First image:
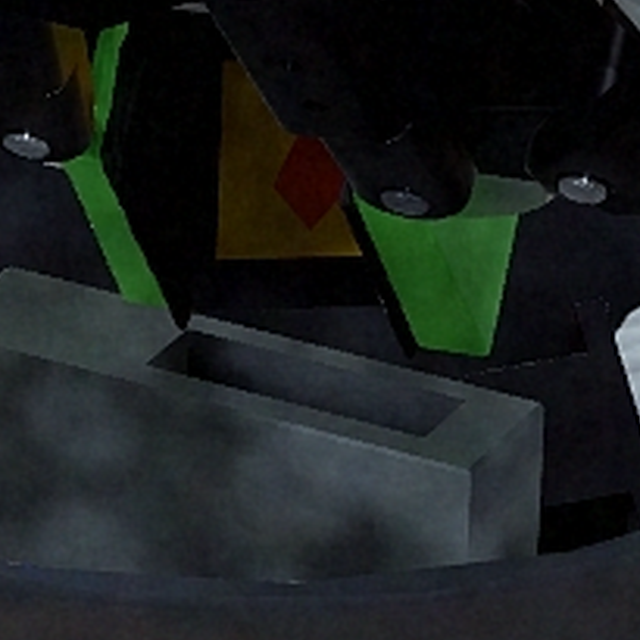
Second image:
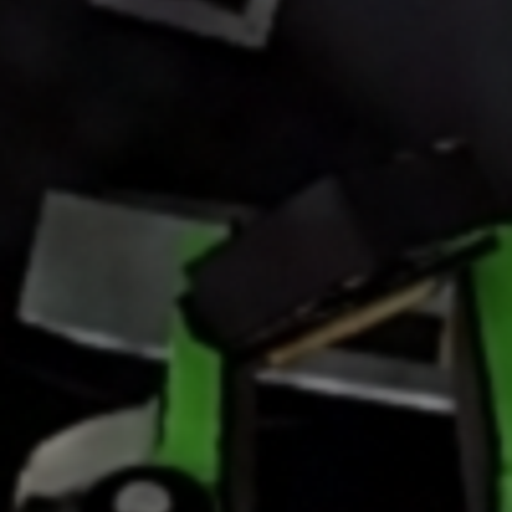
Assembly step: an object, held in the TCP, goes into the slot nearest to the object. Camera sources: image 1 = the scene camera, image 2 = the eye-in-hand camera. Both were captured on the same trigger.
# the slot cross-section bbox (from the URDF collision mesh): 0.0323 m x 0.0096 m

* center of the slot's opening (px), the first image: (304, 382)
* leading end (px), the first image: (301, 292)
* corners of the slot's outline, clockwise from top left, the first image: (144, 364), (188, 328), (466, 400), (424, 437)
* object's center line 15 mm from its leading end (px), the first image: (307, 159)
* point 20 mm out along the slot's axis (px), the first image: (309, 207)
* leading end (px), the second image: (332, 306)
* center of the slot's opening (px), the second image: (336, 311)
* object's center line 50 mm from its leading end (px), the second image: (344, 248)
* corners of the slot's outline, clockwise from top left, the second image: (218, 252), (467, 296), (455, 368), (203, 324)
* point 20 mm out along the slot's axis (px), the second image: (338, 296)
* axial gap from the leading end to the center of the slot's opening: 10.3 mm
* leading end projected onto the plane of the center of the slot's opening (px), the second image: (331, 313)
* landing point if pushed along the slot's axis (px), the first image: (299, 382)
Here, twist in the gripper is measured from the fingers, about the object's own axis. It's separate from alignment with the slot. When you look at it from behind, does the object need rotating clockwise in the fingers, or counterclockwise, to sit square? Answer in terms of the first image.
clockwise
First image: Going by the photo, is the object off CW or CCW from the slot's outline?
It's off 35.1° CCW.
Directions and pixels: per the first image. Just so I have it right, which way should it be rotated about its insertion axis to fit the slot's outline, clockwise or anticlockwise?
Clockwise
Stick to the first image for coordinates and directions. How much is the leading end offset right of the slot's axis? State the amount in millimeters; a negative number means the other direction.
-0.6
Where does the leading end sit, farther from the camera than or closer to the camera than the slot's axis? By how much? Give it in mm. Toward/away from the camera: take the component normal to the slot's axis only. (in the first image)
closer, 0.1 mm
